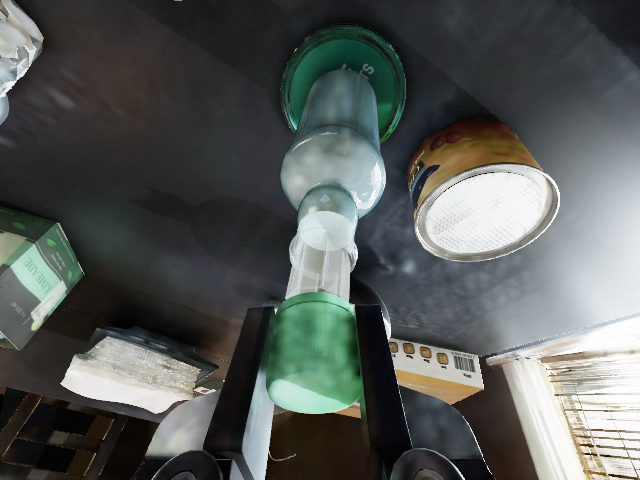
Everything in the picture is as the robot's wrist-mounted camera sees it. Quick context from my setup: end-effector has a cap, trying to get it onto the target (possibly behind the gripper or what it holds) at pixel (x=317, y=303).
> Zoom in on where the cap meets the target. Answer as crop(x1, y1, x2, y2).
crop(220, 240, 400, 420)
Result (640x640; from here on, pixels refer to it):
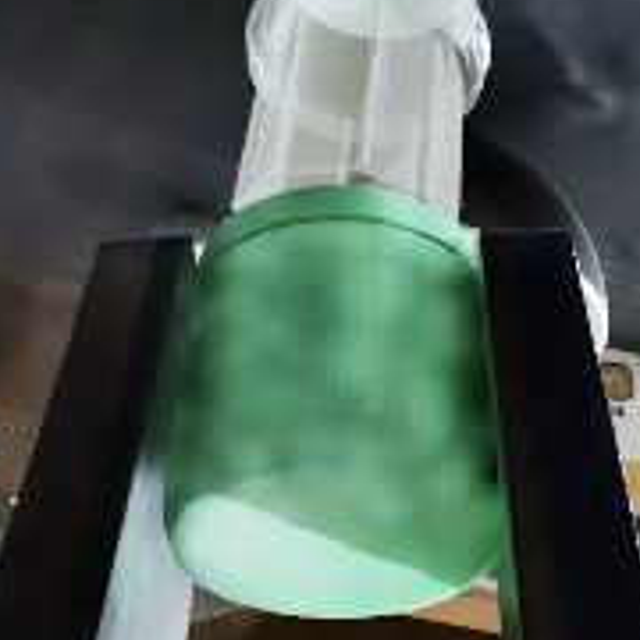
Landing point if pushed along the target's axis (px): [345, 229]
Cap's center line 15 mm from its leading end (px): [336, 444]
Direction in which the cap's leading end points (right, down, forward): [0.00, -0.60, 0.80]
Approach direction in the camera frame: [0.10, -0.72, 0.69]
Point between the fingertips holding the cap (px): [341, 314]
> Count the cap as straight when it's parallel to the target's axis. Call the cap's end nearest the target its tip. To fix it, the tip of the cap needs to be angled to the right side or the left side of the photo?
It needs to be angled to the right side.
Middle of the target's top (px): [345, 226]
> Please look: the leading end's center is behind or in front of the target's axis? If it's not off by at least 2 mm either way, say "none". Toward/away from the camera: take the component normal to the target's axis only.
none
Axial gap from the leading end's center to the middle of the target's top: 5.1 mm
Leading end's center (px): [339, 280]
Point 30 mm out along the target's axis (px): [298, 598]
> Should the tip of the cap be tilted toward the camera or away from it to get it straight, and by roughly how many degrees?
Toward the camera, 10°
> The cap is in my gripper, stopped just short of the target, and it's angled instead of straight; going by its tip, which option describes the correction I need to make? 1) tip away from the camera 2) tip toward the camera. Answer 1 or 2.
2
